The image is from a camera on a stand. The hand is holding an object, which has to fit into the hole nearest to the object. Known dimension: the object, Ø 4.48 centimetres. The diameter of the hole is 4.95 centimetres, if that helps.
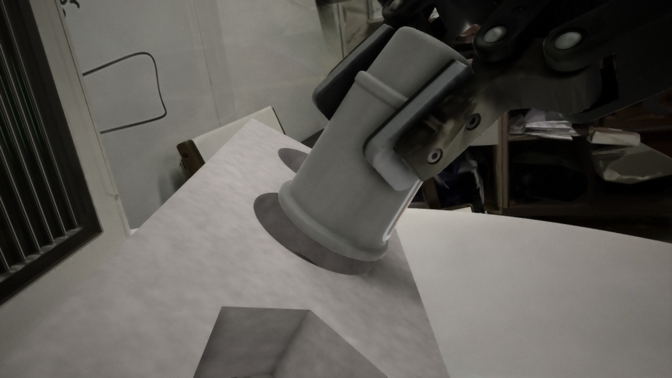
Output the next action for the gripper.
Shift the object 3.6 mm to the left. Then push it straight in.
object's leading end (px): [331, 222]
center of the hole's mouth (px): [315, 230]
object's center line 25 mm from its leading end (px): [365, 165]
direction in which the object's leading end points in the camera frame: [-0.48, 0.82, 0.30]
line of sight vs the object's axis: 68°
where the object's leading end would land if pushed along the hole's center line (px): [324, 234]
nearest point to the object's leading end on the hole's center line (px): [322, 218]
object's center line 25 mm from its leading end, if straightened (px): [365, 164]
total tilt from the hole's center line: 1°
